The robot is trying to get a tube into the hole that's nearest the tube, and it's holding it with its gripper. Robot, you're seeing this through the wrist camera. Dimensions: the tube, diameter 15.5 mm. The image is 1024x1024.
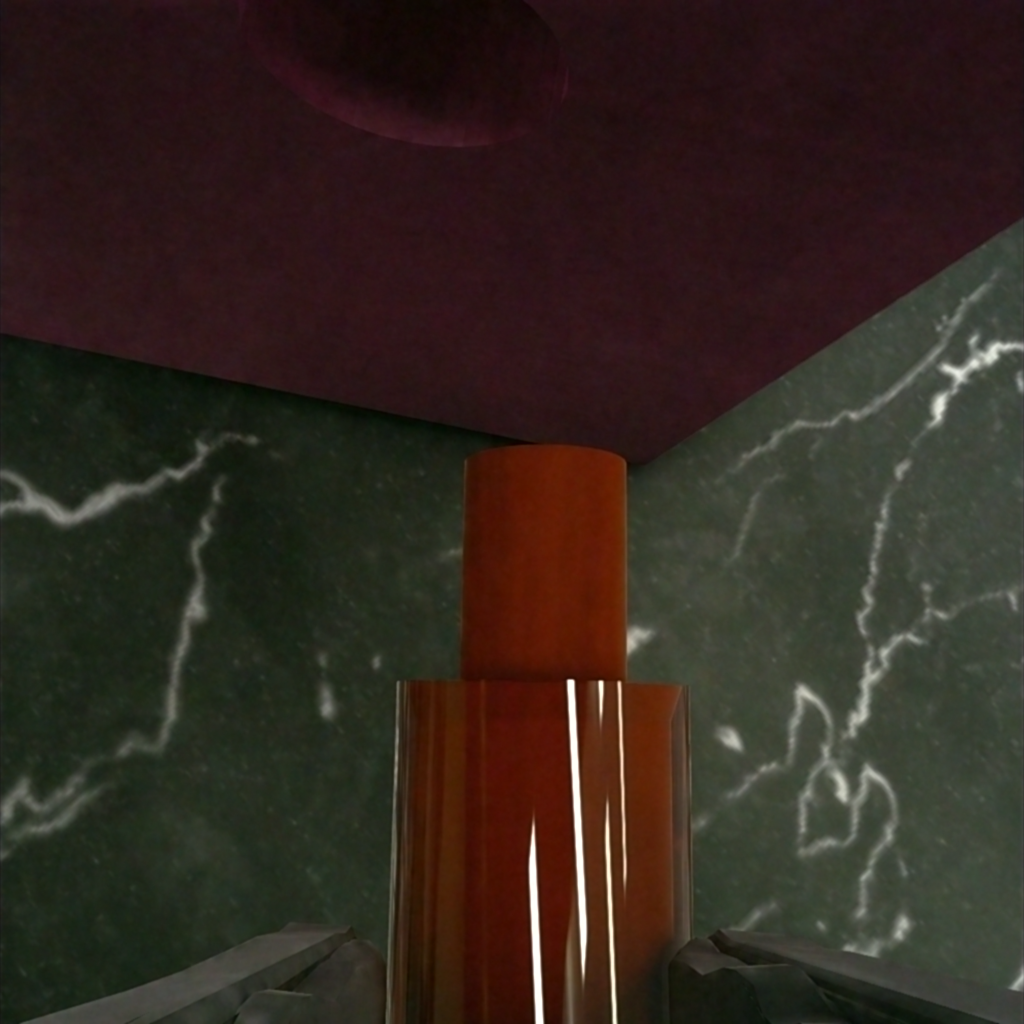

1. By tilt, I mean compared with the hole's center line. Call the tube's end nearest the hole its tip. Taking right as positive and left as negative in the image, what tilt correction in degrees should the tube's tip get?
8°

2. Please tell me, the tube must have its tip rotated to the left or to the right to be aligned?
To the right.

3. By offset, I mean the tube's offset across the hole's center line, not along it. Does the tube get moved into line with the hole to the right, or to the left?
left

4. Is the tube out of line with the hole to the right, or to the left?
right
